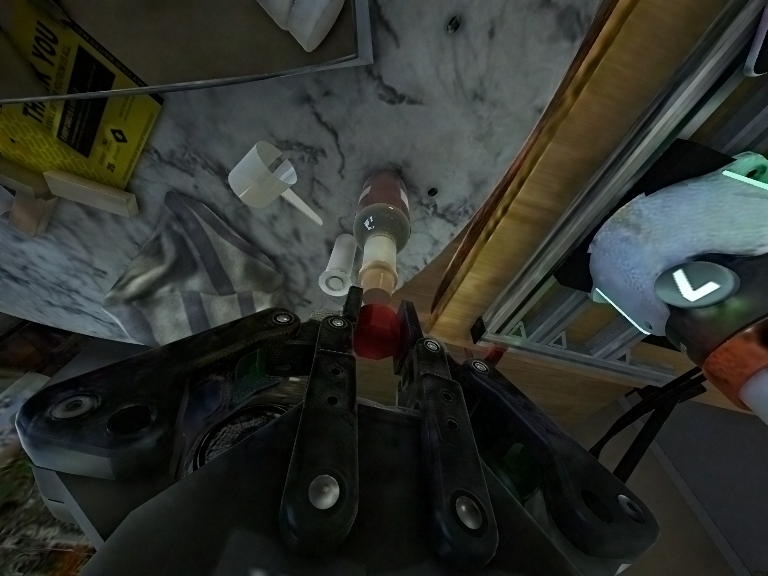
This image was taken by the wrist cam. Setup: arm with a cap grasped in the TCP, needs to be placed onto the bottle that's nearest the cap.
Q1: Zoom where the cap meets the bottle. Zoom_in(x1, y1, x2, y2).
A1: zoom_in(290, 200, 450, 360)
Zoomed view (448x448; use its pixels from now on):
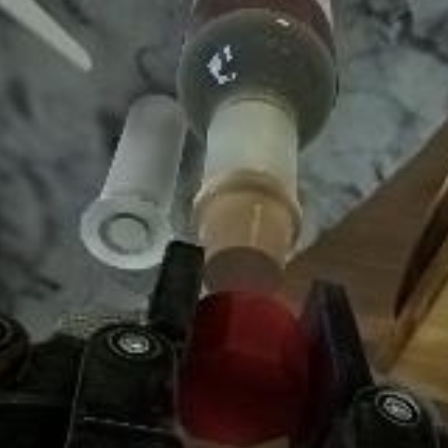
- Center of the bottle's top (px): (241, 277)
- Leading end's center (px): (240, 340)
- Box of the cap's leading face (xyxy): [176, 290, 304, 385]
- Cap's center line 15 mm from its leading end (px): (234, 403)
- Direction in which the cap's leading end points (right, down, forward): [0.05, -0.59, 0.81]
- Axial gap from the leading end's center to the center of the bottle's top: 2.65 cm
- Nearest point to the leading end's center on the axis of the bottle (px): (234, 371)
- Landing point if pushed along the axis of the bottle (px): (247, 247)
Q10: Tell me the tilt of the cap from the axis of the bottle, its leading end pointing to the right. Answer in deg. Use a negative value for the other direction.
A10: 1
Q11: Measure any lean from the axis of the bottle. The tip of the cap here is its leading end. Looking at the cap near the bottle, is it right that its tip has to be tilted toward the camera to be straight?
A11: Yes
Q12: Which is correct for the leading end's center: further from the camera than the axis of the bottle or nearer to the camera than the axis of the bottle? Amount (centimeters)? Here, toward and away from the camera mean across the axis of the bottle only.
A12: Nearer, 0.87 cm
